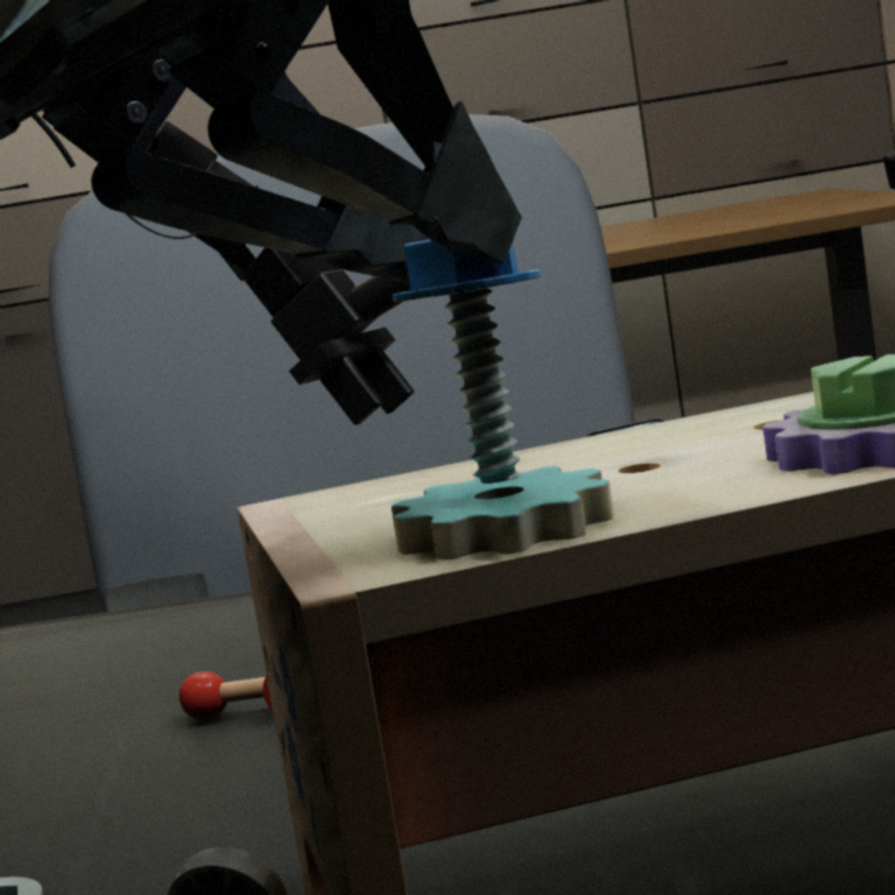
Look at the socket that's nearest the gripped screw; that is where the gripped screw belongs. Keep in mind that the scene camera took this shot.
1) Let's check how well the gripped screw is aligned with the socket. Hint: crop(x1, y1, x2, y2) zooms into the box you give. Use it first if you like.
crop(350, 290, 590, 530)
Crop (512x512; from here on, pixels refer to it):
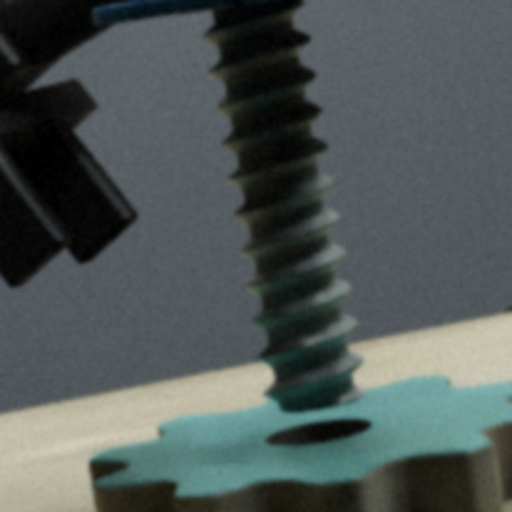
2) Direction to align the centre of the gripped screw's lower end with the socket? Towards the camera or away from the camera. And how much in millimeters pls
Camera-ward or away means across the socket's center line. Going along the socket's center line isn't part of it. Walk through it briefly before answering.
Lower end at (320, 405), socket at (318, 431)
Gap along the axis ≈ 3.3 mm
Pushed straight in, it lands at (324, 433)
Its miss has a component of 2.9 px towards the camera
Scale that way ≈ 1.8 px/mm
Offset = 2.9 / 1.8 = 1.6 mm
Answer: 1.6 mm away
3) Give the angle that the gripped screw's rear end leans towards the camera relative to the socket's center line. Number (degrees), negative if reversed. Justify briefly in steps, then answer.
If it were straight, the gripped screw would be seen about 79° from end-on
It's seen about 83° from end-on
Its rear end leans 83 - 79 = 4° away from the camera, so its lower end points towards the camera
Answer: -4
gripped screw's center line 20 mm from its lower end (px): (290, 228)
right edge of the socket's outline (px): (371, 423)
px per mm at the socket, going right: 8.9
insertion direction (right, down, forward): [0.16, 0.97, 0.17]
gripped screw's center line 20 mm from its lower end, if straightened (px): (292, 229)
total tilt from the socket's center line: 4°
